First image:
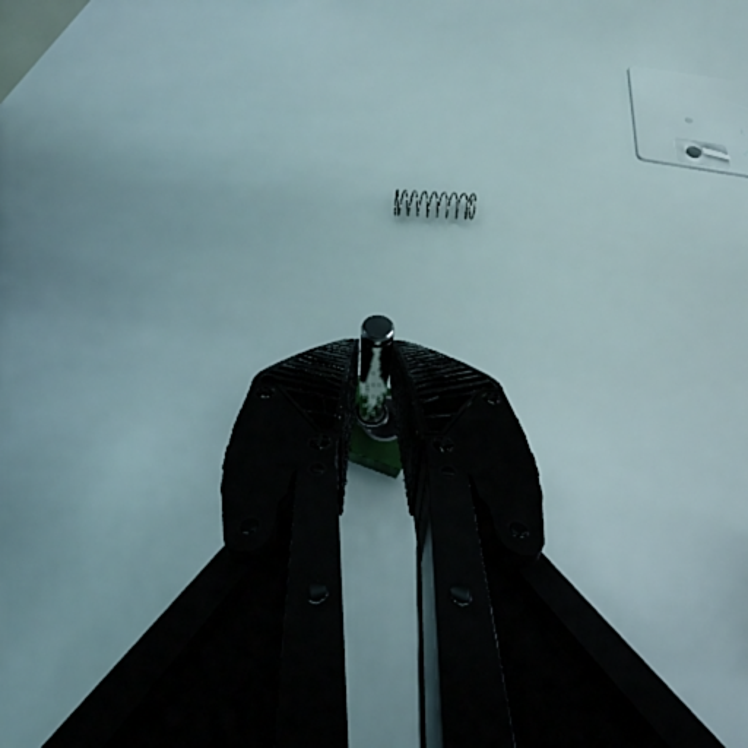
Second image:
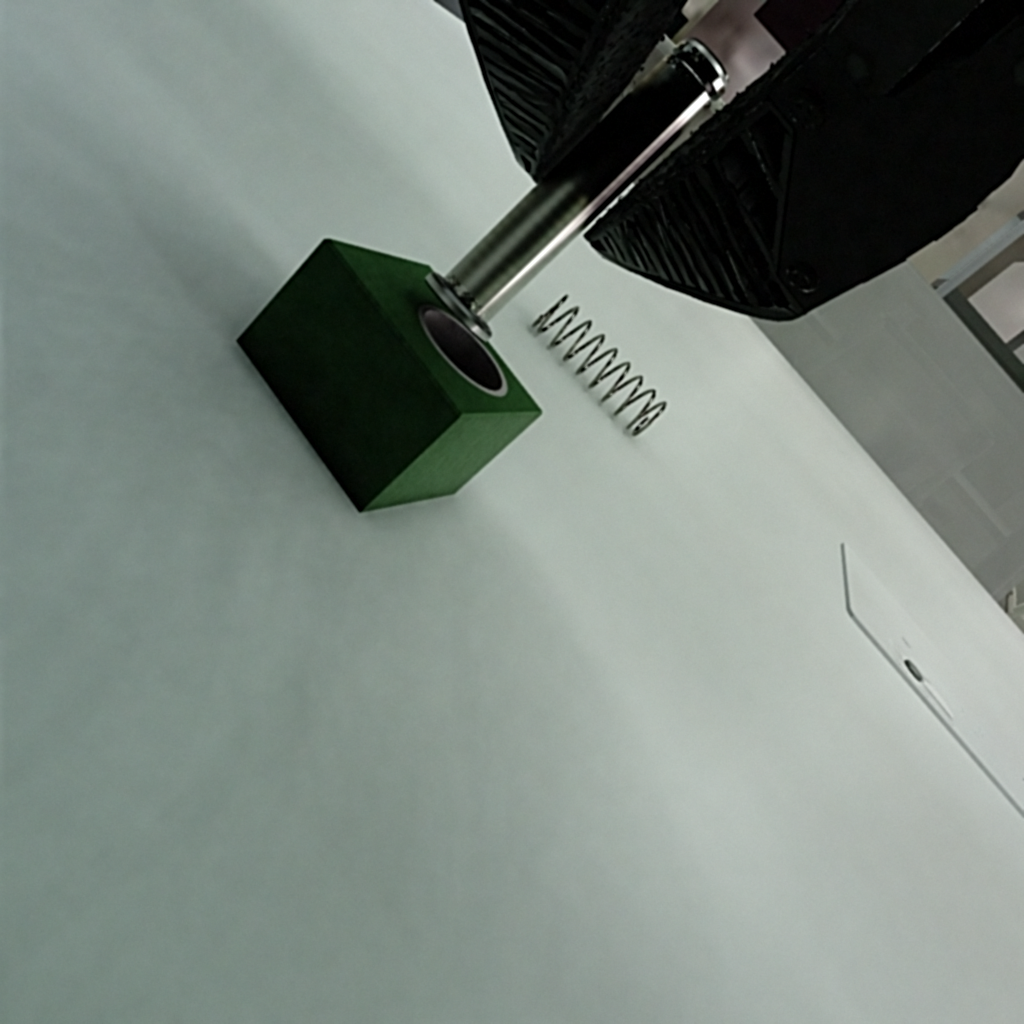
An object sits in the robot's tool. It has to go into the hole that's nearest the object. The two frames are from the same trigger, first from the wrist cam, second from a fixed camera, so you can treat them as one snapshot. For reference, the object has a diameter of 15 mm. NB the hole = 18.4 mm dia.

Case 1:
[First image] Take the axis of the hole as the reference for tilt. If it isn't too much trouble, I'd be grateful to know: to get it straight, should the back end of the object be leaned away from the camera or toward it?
Toward

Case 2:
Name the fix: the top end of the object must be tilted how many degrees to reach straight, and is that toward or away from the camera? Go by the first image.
12 degrees toward the camera

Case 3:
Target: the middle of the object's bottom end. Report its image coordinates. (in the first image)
[371, 414]

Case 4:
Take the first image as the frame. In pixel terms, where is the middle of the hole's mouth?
[384, 417]

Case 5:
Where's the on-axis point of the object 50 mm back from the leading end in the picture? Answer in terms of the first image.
[377, 341]

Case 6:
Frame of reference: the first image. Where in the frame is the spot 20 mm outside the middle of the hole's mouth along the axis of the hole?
[387, 403]

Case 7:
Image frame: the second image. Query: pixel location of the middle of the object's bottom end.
[454, 311]

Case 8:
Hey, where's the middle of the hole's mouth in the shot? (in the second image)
[464, 350]

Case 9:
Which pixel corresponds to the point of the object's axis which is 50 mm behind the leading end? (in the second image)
[674, 95]

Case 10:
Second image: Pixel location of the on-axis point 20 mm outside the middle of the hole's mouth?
[545, 269]

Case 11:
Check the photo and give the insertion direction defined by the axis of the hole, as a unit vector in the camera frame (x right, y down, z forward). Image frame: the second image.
[-0.70, 0.61, 0.38]

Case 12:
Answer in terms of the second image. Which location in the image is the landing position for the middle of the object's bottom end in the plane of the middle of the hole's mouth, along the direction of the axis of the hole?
[440, 325]

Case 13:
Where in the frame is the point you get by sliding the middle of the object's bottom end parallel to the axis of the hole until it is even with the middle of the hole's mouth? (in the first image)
[371, 416]

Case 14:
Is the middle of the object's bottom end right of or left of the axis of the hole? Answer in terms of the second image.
Left
